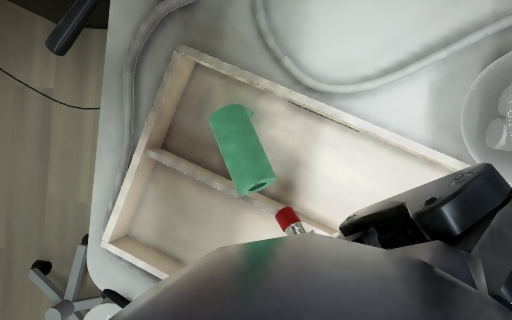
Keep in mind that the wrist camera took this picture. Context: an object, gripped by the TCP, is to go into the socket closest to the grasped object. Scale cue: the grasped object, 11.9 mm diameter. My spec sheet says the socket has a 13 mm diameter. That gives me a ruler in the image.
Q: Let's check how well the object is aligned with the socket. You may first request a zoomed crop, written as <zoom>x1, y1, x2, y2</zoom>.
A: <zoom>200, 140, 310, 250</zoom>
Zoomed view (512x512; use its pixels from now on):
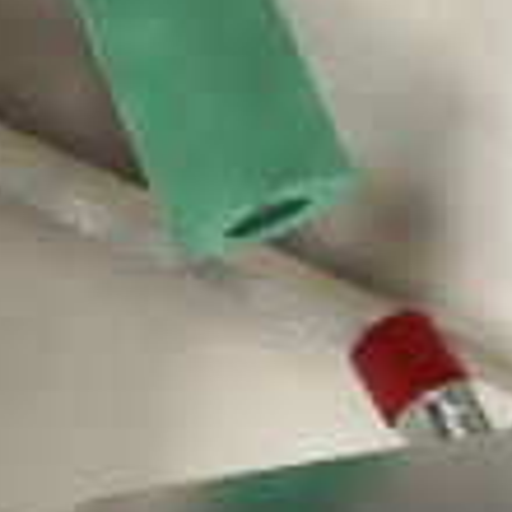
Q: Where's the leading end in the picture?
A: [382, 328]
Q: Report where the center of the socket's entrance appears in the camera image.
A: [268, 218]
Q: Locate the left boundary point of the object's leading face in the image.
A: [342, 352]
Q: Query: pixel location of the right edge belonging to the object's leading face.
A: [422, 304]
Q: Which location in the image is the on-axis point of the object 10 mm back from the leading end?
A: [424, 394]
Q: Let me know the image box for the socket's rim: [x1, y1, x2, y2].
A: [225, 197, 310, 238]
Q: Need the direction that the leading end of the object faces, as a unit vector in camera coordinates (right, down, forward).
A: [-0.47, -0.72, 0.52]
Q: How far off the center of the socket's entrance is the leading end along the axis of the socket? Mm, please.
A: 22.6 mm
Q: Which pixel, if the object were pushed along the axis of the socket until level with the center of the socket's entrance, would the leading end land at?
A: [311, 168]
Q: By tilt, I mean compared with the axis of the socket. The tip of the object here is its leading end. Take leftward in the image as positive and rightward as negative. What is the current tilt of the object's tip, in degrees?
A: 8°
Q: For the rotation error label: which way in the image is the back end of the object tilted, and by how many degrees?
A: Right, 8°
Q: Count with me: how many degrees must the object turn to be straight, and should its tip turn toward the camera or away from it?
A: 15 degrees, toward the camera.
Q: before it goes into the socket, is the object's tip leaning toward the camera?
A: no
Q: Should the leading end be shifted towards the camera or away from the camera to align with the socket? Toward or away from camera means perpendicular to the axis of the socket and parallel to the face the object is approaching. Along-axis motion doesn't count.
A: Away
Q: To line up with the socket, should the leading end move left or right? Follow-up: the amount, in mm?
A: Left, 8.1 mm
